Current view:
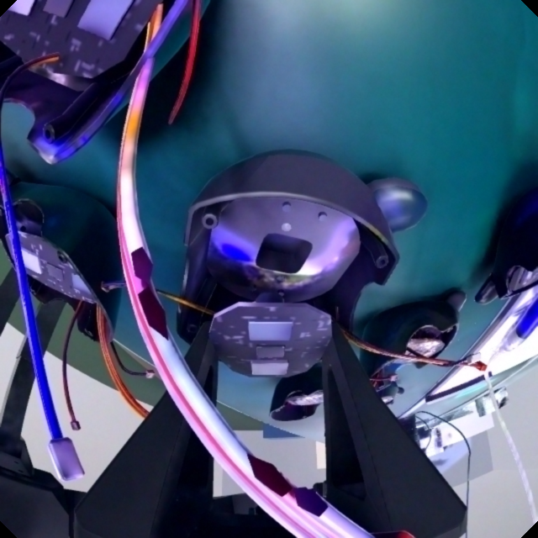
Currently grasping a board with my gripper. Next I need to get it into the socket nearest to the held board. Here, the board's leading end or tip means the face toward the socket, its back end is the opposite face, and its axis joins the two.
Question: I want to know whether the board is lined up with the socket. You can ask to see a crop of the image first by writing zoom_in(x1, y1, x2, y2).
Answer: zoom_in(140, 170, 350, 380)
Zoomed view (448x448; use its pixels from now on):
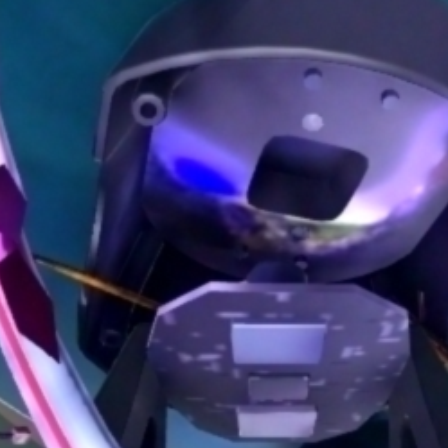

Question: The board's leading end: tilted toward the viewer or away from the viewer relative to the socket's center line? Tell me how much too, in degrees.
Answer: 0.9° toward

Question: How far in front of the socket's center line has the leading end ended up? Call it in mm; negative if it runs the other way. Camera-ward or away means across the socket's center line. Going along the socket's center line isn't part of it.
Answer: -12.6

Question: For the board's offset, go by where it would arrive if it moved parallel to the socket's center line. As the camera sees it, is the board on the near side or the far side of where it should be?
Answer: the far side
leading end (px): (277, 273)
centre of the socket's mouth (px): (305, 181)
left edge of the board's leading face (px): (246, 274)
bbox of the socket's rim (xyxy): [240, 129, 376, 224]
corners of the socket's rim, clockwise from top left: (269, 129), (376, 155), (336, 224), (240, 206)
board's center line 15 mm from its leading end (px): (277, 340)
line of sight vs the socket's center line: 44.8°
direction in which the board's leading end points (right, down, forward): [-0.01, -0.75, 0.66]
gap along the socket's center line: 13.0 mm
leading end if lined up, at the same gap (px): (308, 232)
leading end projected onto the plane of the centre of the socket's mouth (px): (276, 224)
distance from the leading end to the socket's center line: 14.0 mm
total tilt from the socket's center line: 0.9°
